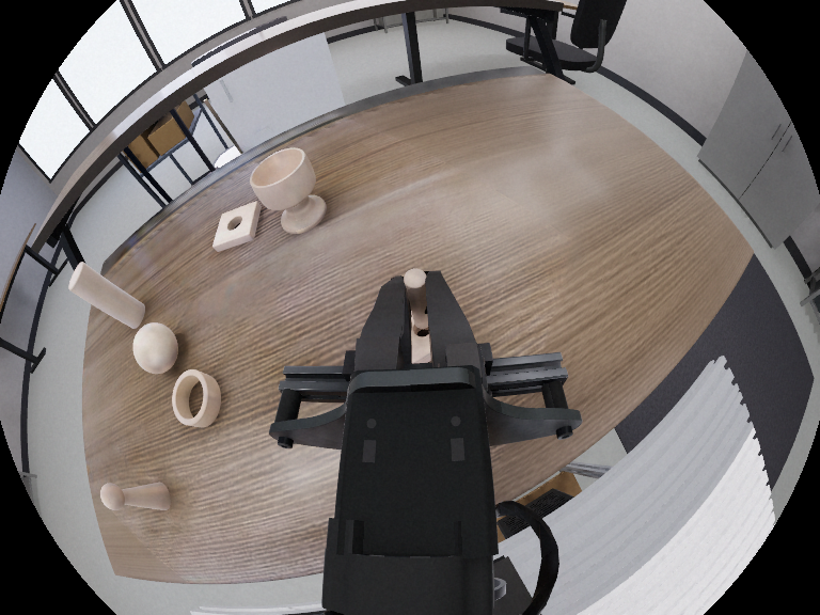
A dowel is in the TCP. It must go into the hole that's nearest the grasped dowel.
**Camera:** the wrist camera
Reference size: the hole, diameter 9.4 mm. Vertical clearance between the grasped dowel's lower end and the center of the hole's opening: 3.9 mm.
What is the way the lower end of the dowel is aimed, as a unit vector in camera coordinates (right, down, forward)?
[0.10, 0.39, 0.92]
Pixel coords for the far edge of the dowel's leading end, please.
x=420, y=313
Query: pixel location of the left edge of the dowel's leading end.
x=414, y=322
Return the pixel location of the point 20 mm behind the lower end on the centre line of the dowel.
x=419, y=306
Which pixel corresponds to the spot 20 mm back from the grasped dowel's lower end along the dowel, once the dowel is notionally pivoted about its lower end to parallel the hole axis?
x=419, y=305
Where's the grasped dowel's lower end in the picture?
x=422, y=321
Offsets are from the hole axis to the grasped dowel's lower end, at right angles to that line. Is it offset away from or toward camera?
Away
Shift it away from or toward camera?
Toward
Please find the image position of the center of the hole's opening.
x=422, y=327
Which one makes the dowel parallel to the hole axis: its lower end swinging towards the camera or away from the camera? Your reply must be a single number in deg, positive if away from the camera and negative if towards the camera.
-2
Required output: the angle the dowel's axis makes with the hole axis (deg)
2
